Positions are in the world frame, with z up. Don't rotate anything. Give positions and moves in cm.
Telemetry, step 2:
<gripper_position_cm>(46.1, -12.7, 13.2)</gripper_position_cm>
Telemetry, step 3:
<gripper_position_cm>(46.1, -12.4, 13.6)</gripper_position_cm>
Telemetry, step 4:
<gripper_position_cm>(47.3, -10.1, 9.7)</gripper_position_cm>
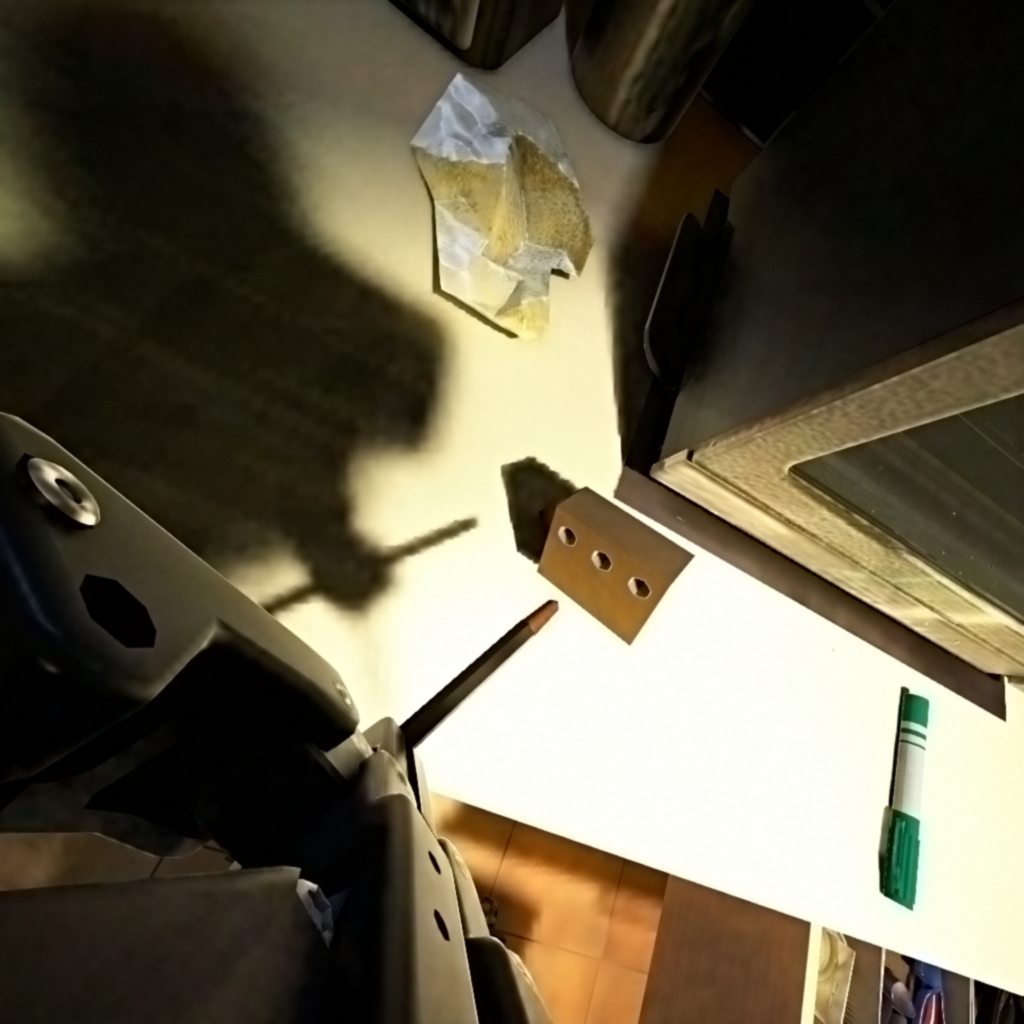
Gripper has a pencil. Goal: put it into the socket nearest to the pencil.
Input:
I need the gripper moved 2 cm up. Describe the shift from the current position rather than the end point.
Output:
(0.0, 0.0, 2.0)
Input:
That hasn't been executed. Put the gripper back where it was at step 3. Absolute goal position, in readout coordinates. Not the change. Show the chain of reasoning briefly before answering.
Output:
Now at (47.3, -10.1, 9.7)
Move by (-1.2, -2.3, 3.9)
x: 47.3 - 1.2 = 46.1
y: -10.1 - 2.3 = -12.4
z: 9.7 + 3.9 = 13.6
Answer: (46.1, -12.4, 13.6)
